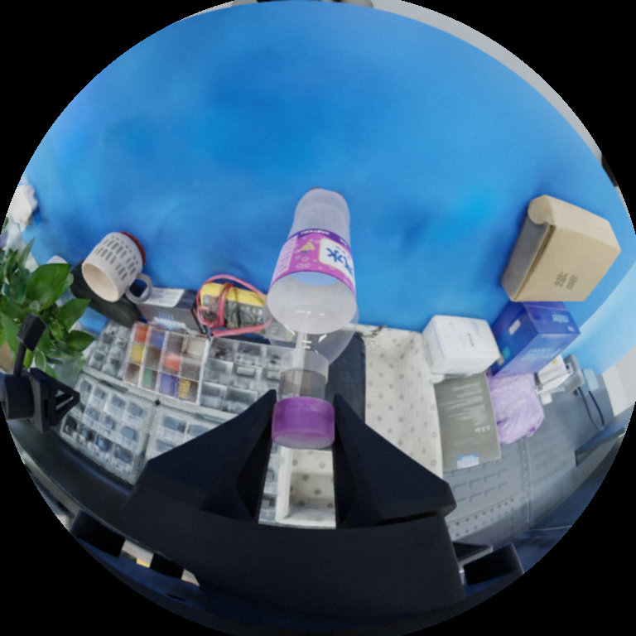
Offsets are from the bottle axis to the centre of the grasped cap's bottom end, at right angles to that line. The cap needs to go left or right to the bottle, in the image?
Left
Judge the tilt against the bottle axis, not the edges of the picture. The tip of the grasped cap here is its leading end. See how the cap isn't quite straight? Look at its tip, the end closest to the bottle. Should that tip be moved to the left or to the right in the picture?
Right
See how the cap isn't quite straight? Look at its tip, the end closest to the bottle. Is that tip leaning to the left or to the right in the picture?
Left
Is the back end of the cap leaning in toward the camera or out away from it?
toward
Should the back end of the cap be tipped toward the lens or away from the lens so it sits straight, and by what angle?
Away from the lens, 9.9°
